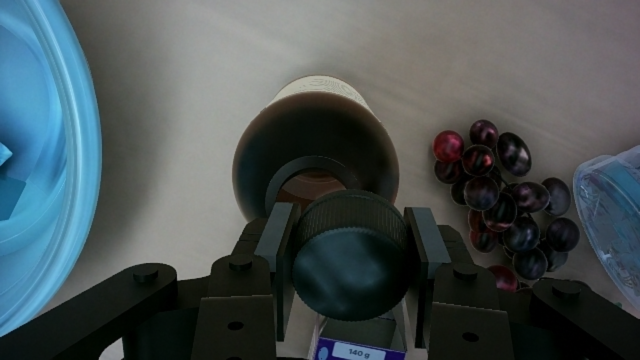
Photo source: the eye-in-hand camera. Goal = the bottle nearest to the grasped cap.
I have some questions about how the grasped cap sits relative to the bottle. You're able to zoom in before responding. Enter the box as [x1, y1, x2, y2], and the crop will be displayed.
[200, 70, 490, 360]
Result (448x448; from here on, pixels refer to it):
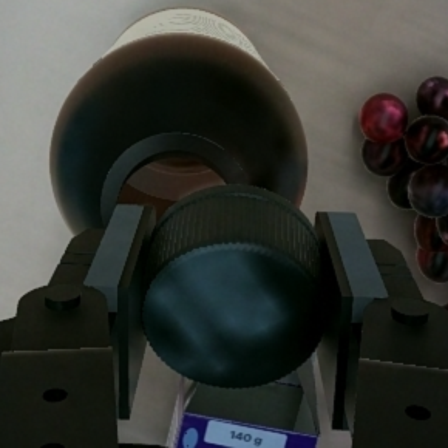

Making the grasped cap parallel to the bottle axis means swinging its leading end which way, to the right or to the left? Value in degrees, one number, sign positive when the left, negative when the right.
+3.8

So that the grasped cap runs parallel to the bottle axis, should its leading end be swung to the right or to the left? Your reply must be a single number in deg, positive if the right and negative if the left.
-3.8

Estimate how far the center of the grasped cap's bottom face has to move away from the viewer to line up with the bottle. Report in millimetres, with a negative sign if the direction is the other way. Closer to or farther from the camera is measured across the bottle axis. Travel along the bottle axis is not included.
-0.7

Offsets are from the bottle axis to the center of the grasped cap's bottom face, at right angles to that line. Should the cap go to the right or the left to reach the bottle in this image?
The left

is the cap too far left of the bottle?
no

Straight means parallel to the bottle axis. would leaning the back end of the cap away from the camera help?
no

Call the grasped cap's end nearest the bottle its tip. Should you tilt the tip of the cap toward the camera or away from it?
away

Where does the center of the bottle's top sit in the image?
(176, 207)

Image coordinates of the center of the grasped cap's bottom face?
(234, 259)

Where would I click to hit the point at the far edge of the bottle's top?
(179, 278)

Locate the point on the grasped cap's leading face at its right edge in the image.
(321, 259)

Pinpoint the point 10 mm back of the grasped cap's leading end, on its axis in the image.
(233, 293)

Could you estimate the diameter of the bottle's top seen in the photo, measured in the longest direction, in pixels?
152

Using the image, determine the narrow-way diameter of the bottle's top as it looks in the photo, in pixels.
143

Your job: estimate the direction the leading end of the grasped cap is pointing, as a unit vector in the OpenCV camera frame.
[0.06, -0.47, 0.88]

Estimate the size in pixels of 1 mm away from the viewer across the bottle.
4.5

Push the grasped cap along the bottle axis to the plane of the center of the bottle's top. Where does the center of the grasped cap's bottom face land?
(227, 208)

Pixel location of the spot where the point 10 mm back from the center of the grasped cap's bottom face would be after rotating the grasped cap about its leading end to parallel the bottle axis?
(236, 281)

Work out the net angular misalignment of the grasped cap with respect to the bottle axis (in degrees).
13.8
